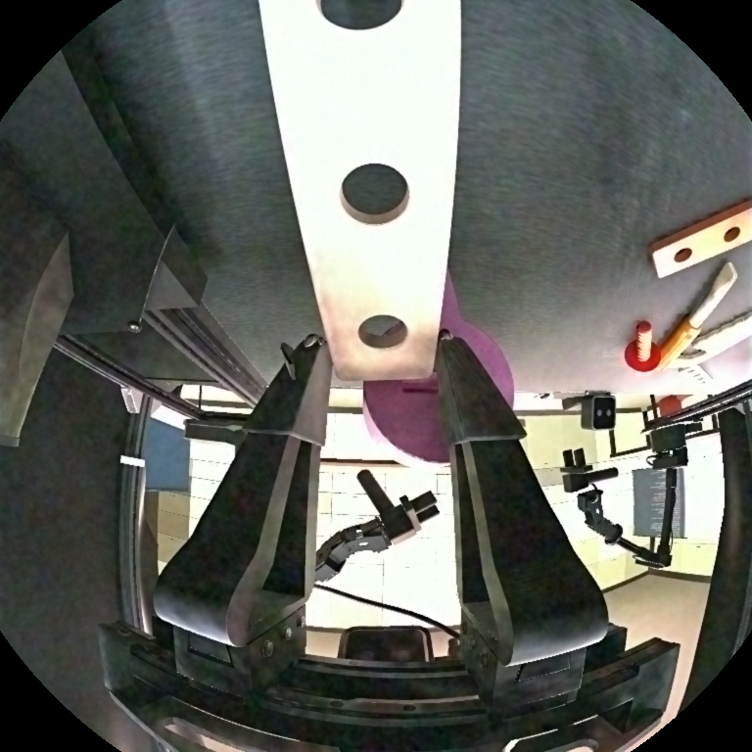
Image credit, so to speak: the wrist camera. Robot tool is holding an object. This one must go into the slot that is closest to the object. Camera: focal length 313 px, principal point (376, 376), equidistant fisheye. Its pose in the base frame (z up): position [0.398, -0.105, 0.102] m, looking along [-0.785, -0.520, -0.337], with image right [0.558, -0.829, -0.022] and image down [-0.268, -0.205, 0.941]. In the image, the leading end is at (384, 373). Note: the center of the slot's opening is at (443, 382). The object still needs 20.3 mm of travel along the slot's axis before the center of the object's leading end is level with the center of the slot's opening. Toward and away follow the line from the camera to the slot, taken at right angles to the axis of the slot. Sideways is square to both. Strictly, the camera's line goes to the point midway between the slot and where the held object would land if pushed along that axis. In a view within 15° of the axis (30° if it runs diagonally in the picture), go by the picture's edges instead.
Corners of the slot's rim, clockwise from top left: (402, 371), (481, 373), (483, 394), (402, 392)
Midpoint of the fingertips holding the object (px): (383, 340)
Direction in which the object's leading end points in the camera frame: [0.05, 0.58, 0.81]
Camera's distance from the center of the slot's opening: 12.2 cm
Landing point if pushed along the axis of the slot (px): (380, 392)
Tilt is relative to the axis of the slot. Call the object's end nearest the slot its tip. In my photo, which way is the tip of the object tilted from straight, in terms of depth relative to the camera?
Toward the camera
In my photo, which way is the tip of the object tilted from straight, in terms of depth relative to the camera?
Toward the camera
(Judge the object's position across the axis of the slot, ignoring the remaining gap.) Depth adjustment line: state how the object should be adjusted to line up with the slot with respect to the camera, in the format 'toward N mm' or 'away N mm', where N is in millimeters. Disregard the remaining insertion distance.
away 15.3 mm
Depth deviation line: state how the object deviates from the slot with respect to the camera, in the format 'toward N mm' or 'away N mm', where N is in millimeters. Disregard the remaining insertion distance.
toward 15.3 mm
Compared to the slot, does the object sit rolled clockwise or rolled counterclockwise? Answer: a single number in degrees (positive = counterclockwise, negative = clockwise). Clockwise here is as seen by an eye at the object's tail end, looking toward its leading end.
2
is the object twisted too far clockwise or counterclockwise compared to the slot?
counterclockwise
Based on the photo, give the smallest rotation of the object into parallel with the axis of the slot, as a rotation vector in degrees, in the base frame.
[8, -13, -6]
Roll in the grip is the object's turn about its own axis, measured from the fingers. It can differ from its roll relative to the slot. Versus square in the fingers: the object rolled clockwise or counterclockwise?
Counterclockwise
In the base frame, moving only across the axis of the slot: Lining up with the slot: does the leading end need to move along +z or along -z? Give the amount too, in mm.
4.6 mm -z
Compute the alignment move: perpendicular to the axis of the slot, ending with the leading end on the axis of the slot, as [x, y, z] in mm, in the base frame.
[12.6, -20.8, -4.6]
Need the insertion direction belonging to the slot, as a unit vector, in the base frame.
[-0.86, -0.52, 0.00]
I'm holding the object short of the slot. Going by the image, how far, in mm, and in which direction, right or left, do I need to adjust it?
19.5 mm, right
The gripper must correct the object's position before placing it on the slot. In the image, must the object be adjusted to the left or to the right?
To the right
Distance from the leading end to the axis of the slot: 24.8 mm
